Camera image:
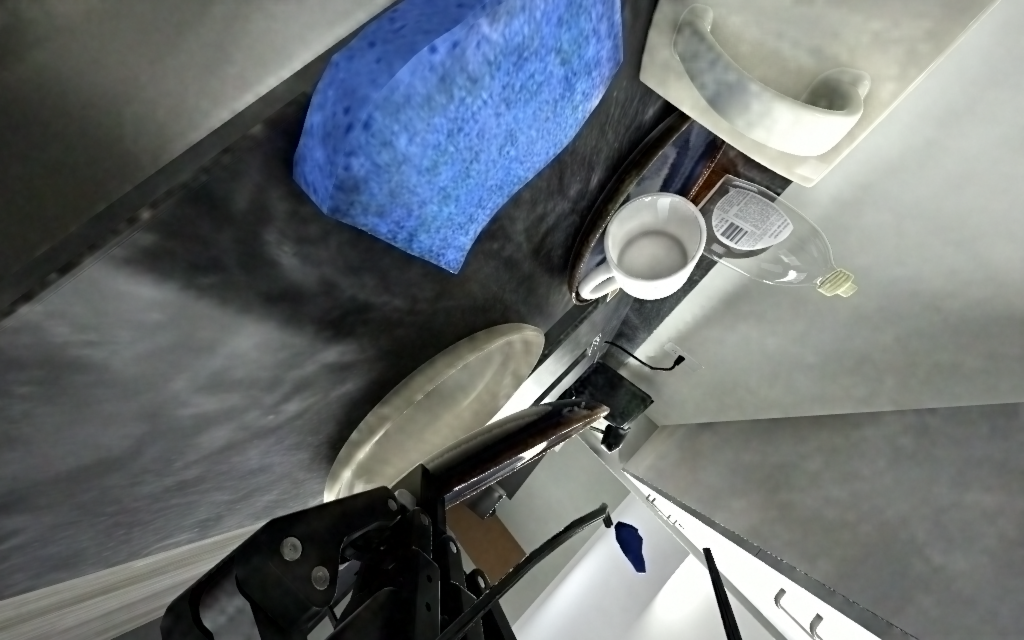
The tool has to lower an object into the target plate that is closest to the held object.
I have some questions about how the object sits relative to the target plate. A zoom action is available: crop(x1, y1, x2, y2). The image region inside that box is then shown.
crop(260, 250, 640, 630)
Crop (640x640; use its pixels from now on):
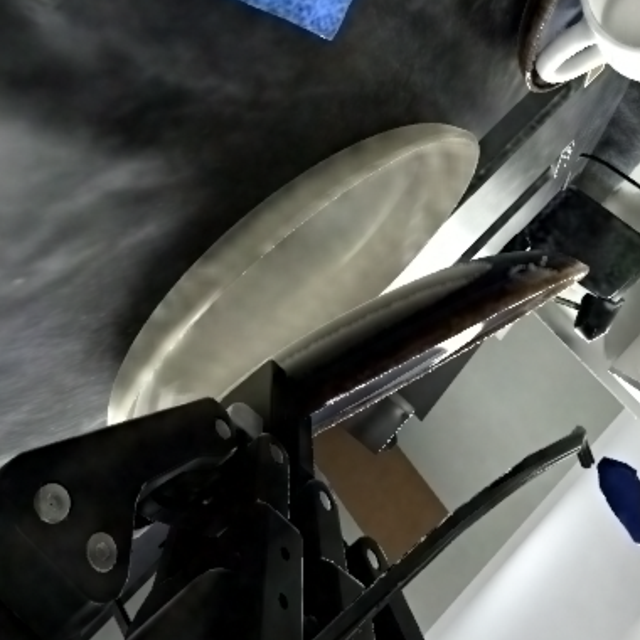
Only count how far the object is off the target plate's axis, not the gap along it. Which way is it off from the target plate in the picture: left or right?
Right
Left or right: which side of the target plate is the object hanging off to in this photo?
right
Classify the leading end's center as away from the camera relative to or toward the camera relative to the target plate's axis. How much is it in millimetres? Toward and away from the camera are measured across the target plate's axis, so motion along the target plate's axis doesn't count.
Can't tell exactly from this view: somewhere between 15.0 mm toward and 1.0 mm away. A closer look or another angle would help.
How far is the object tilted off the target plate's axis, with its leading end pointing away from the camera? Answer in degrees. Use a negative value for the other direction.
1
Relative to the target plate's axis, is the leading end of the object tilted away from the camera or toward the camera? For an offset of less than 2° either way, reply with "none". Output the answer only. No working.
none
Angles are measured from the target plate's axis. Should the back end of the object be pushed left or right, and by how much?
Right, 16°
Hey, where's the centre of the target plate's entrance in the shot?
(333, 290)
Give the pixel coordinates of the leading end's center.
(371, 332)
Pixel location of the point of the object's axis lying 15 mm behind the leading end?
(383, 360)
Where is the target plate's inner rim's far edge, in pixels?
(356, 317)
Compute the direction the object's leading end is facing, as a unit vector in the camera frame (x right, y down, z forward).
[-0.45, -0.78, 0.43]
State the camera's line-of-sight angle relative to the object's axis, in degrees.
82°
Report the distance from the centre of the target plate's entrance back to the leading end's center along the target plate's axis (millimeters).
30.2 mm
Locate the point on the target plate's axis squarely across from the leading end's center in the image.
(369, 334)
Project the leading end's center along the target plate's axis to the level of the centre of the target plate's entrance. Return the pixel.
(335, 288)
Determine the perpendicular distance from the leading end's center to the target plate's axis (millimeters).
1.8 mm
